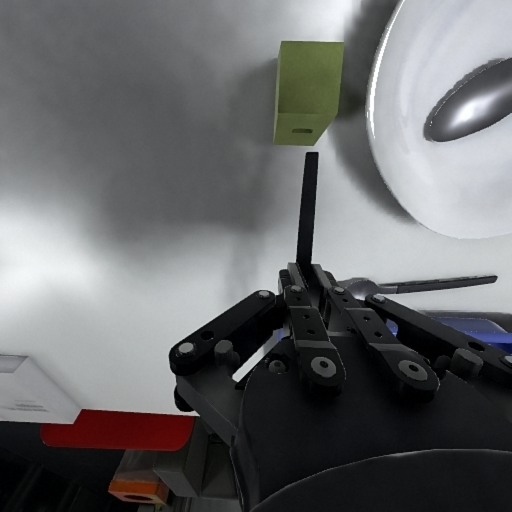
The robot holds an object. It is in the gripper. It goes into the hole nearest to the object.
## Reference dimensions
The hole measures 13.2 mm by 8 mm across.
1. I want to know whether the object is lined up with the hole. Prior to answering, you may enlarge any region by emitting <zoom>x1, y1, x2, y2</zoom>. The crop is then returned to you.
<zoom>260, 120, 360, 220</zoom>
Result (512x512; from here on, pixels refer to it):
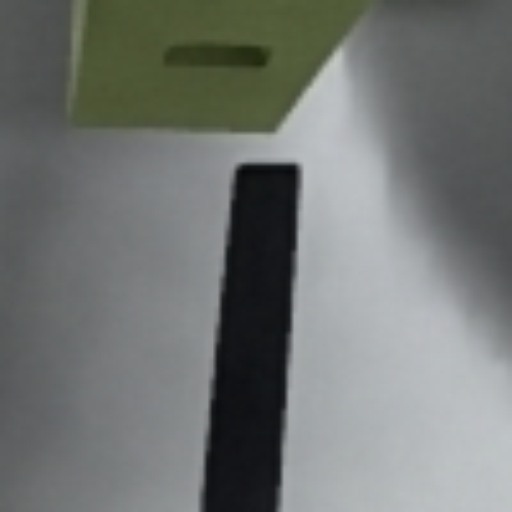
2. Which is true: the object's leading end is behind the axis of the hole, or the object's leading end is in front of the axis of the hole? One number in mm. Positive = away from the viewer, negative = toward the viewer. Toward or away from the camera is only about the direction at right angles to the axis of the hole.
3.5
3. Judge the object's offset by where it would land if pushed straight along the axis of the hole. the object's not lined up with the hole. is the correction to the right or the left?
to the left
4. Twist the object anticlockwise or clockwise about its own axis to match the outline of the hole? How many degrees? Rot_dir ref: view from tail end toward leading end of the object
Hard to tell from this view: probably between 29.0° clockwise and 5.0° anticlockwise. I'd look again from closer, or from another side.
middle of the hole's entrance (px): (218, 55)
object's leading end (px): (268, 162)
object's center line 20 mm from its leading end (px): (254, 324)
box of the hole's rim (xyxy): [163, 43, 274, 67]
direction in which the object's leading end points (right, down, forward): [0.04, -0.98, -0.19]
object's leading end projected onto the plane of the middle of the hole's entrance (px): (276, 63)
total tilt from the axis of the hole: 0.6°
